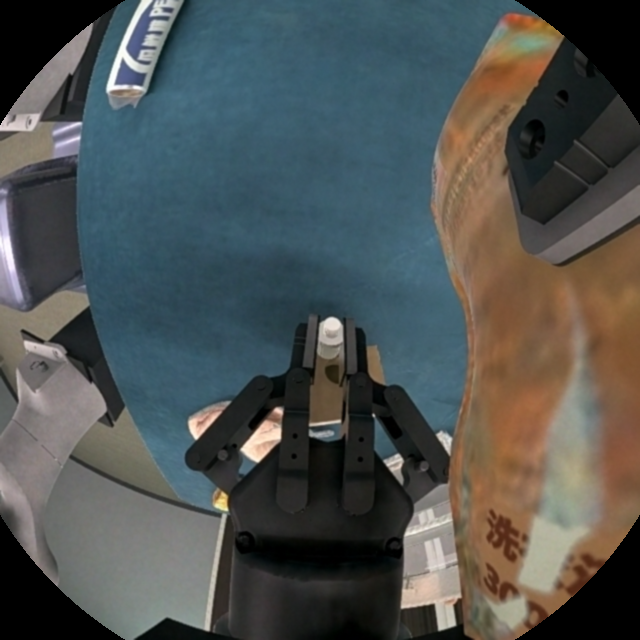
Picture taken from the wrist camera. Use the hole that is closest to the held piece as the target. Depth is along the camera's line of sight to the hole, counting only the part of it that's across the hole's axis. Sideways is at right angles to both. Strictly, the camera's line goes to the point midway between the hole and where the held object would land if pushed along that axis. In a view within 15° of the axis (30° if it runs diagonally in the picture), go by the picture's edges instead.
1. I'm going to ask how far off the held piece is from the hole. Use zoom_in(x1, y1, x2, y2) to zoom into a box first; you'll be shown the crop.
zoom_in(270, 290, 380, 400)
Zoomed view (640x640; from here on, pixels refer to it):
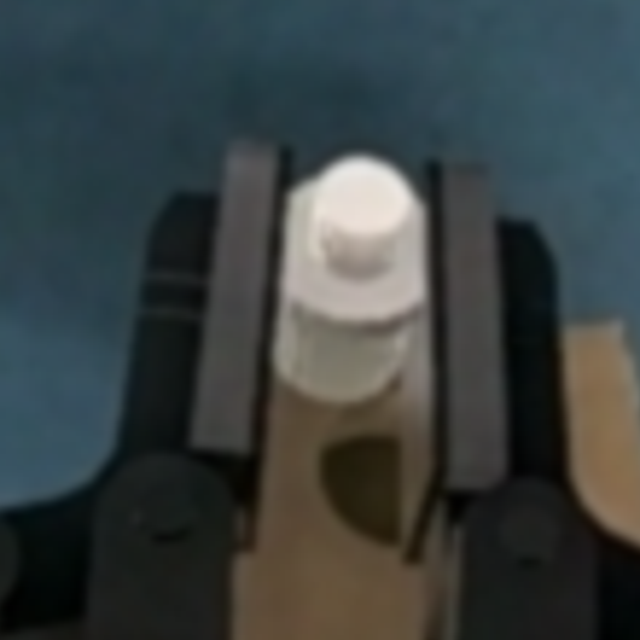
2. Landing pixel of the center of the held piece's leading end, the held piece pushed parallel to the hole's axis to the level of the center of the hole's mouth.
(314, 397)
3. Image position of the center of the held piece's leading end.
(336, 347)
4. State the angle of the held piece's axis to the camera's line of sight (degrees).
31.4 degrees
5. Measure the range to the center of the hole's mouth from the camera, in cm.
18.0 cm
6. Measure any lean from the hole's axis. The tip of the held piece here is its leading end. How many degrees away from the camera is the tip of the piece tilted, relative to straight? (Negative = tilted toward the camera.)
-6.9°
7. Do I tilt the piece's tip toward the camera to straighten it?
No.
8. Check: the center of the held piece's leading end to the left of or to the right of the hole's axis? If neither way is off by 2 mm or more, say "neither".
left
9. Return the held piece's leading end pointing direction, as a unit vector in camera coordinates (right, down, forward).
[-0.07, 0.61, 0.79]
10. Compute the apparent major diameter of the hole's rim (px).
164 px
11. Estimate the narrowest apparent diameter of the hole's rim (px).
153 px
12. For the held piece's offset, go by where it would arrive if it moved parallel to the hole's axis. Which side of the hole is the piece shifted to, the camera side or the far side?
The far side, 2.8 mm.
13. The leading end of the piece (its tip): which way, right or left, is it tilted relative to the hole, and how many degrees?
Right, 7.6°
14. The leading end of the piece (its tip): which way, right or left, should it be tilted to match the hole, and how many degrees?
Left, 7.6°
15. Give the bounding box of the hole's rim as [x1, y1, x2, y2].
[317, 391, 479, 548]
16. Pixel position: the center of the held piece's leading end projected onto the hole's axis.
(429, 424)
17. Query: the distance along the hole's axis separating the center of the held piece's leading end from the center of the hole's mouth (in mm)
16.8 mm
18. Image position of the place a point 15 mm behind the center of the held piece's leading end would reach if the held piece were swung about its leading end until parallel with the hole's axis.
(359, 294)
